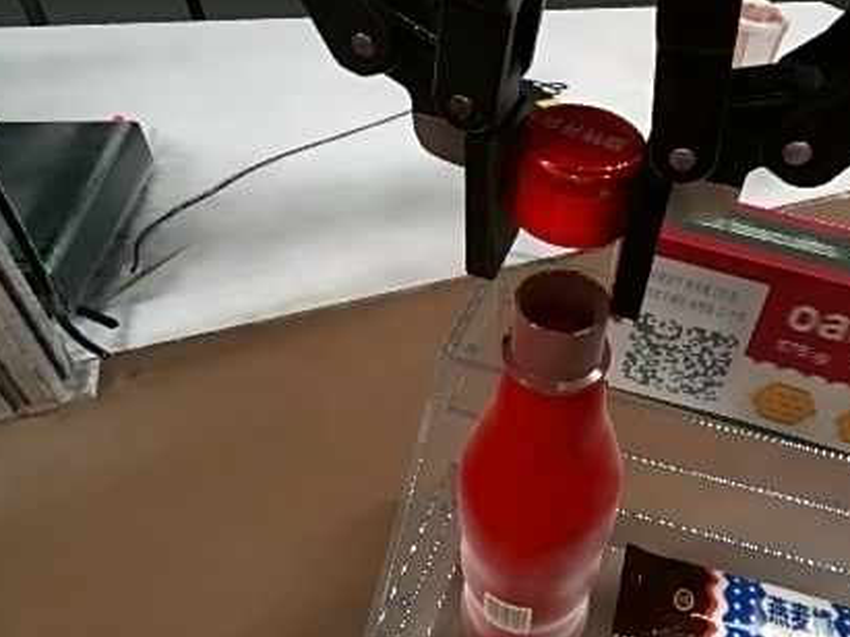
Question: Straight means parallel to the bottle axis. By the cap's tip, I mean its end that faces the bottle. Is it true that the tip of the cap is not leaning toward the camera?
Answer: Yes
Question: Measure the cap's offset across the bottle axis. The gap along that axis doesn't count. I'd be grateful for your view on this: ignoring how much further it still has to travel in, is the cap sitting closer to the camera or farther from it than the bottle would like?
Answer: farther
